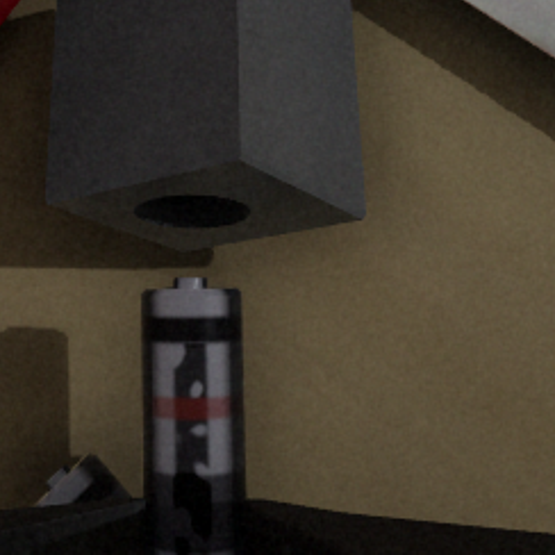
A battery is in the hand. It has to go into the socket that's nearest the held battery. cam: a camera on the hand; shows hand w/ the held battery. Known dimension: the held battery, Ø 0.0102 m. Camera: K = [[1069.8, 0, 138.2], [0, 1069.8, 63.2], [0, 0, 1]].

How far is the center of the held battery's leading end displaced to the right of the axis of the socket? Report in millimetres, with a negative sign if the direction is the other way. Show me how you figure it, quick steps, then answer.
Leading end at [190, 277], socket at [192, 212]
Gap along the axis ≈ 7.9 mm
Pushed straight in, it lands at [190, 203]
Its miss has a component of 1.5 px to the left
Scale that way ≈ 9.46 px/mm
Offset = 1.5 / 9.46 = 0.2 mm
Answer: -0.2
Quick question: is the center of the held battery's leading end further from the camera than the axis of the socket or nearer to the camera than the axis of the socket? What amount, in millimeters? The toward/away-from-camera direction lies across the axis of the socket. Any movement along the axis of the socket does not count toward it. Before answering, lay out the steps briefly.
Leading end at [190, 277], socket at [192, 212]
Gap along the axis ≈ 7.9 mm
Pushed straight in, it lands at [190, 203]
Its miss has a component of 9.4 px nearer to the camera
Scale that way ≈ 2.76 px/mm
Offset = 9.4 / 2.76 = 3.4 mm
Answer: Nearer, 3.4 mm
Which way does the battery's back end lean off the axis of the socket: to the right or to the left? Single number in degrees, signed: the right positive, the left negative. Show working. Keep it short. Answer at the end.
Leading end at [190, 277]
20 mm back along its center line: [194, 485]
If it were straight, that would be at [190, 490]
The difference has a component of 3.6 px to the right
At about 10.44 px/mm, that's 3.6 / 10.44 = 0.3 mm
Its back end leans asin(0.3 / 20) = 1° that way, so its leading end points to the left
Answer: 1
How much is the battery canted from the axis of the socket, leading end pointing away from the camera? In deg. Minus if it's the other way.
-15
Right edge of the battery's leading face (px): [241, 277]
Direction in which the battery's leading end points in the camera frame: [-0.01, -0.99, 0.16]
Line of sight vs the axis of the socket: 73°
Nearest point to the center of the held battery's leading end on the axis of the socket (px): [192, 285]
